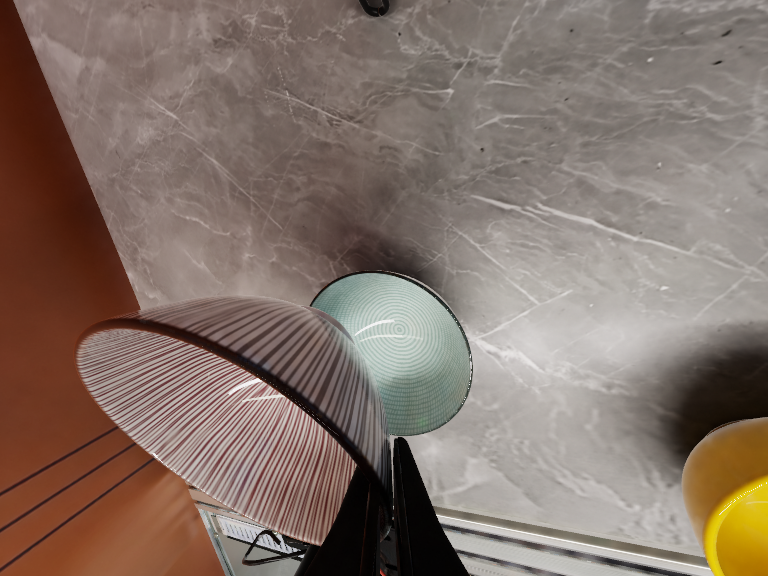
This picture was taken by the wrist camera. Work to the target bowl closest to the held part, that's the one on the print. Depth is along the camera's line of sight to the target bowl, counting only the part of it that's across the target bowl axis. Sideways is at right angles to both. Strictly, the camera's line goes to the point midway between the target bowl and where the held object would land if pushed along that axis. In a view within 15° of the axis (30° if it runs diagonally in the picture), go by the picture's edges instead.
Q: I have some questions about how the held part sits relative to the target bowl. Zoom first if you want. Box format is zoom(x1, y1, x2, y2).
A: zoom(130, 120, 520, 510)
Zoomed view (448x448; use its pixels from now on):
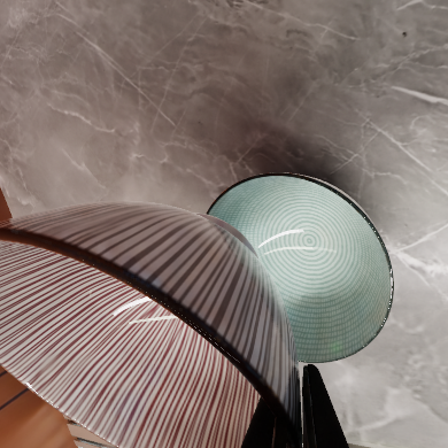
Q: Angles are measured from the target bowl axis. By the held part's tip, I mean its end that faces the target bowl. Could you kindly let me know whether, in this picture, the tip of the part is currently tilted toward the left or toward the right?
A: The tip is tilted toward the left.
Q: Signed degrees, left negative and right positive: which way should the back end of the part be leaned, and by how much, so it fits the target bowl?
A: -12°
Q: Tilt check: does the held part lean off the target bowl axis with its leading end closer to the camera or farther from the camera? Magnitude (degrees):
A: closer, 9°
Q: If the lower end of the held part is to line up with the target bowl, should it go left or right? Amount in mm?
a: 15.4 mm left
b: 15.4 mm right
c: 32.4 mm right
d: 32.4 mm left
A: c
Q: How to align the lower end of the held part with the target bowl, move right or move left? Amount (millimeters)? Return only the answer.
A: right, 32.4 mm
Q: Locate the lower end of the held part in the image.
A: (212, 256)
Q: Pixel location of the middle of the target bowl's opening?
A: (285, 274)
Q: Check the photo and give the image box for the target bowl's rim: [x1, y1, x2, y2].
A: [201, 176, 389, 360]
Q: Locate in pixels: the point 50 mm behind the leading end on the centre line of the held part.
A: (133, 358)
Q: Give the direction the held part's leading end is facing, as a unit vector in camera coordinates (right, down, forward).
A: [0.28, -0.48, 0.83]
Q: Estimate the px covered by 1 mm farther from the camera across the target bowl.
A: 1.5
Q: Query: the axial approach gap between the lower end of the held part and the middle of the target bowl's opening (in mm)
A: 30.5 mm
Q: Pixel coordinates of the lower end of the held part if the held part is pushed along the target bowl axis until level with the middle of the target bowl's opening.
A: (244, 232)
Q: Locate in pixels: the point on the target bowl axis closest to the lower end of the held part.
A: (261, 307)
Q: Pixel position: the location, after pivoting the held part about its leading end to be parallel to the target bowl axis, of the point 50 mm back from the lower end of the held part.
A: (117, 327)
